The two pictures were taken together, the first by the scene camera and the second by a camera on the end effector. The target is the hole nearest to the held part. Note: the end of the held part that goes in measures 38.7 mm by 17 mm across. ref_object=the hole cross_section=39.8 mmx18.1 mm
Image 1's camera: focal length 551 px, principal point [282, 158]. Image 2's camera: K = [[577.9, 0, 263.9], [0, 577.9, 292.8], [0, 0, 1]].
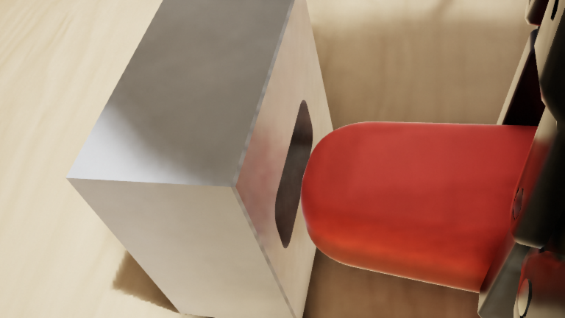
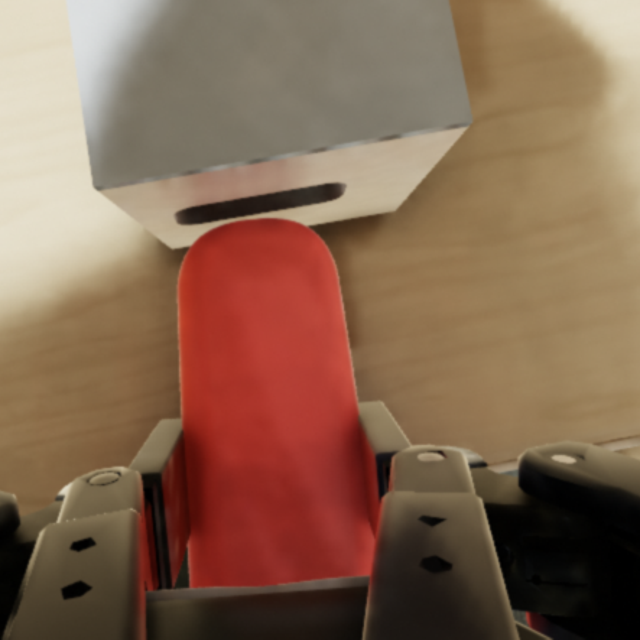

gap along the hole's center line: 0.3 cm
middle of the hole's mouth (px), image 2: [259, 205]
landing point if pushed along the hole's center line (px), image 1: [295, 183]
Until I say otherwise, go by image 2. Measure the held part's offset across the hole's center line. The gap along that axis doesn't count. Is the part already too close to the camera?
No
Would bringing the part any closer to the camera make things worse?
No
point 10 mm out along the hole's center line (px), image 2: [266, 247]
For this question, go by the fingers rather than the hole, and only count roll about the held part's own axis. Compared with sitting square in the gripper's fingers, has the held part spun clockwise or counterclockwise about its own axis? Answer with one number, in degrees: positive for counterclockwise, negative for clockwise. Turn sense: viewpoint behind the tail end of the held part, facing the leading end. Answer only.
1
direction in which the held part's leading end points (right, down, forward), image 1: [-0.94, -0.09, 0.34]
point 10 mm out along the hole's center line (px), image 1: [333, 172]
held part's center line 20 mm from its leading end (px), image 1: [385, 192]
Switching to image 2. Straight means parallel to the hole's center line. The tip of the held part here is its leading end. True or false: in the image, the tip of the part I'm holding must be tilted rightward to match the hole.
False
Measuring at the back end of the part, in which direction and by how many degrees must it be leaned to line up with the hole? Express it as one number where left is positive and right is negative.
-4°
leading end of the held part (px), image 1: [308, 184]
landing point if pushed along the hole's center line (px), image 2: [249, 209]
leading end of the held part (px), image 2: [252, 223]
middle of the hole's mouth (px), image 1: [295, 170]
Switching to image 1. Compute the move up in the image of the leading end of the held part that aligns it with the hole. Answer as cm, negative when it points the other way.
0.3
